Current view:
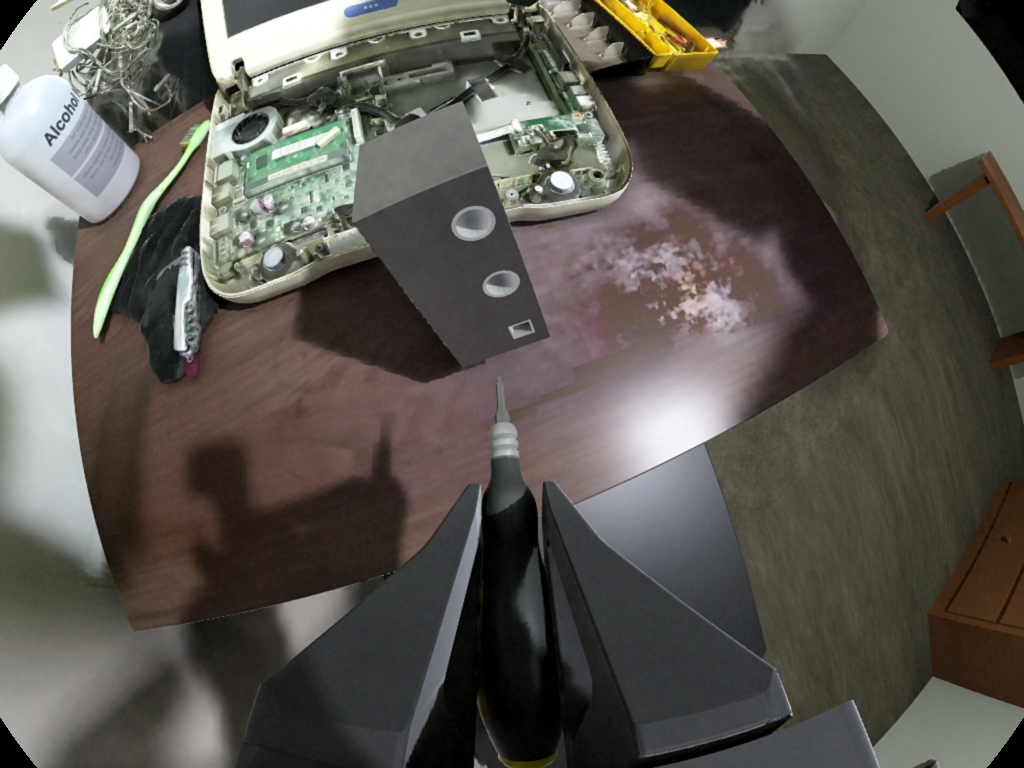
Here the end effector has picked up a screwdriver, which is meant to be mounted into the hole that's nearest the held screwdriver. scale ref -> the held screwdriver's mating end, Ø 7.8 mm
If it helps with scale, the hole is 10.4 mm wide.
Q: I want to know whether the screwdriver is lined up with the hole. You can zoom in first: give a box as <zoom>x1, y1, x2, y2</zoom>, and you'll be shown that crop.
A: <zoom>300, 220, 610, 530</zoom>
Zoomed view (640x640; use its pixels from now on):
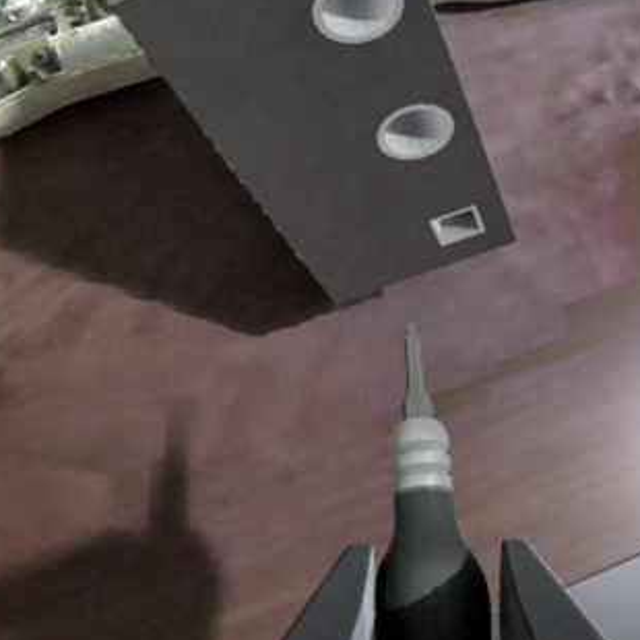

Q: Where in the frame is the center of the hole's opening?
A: [415, 132]

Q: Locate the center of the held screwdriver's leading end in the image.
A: [411, 323]

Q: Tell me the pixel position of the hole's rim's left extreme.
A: [384, 141]

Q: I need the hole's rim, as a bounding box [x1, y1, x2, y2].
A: [384, 109, 446, 154]

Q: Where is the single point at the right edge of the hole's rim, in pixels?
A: [446, 124]

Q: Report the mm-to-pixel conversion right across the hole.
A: 6.1

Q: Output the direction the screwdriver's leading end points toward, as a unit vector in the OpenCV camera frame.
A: [-0.07, -0.91, 0.41]

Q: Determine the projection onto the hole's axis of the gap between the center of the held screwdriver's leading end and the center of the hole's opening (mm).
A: 35 mm

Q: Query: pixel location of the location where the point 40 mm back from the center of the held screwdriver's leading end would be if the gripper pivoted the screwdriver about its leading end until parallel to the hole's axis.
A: [480, 600]

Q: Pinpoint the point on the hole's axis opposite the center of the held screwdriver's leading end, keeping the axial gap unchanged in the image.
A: [467, 310]

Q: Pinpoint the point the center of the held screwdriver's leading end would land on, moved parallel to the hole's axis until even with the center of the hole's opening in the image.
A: [367, 143]

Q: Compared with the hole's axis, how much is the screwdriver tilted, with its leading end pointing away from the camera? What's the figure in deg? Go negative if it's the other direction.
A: -5

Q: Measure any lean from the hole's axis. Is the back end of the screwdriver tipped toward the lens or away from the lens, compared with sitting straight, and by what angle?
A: Away from the lens, 5°

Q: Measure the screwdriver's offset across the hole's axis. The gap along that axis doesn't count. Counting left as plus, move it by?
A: -8 mm

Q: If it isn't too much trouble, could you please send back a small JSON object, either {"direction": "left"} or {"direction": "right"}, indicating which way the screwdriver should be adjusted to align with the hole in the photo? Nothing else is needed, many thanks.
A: {"direction": "right"}

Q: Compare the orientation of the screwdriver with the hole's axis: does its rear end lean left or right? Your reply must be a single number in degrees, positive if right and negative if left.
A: -9

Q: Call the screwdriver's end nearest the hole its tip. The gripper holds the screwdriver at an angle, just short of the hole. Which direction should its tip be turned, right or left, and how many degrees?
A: Left, 9 degrees
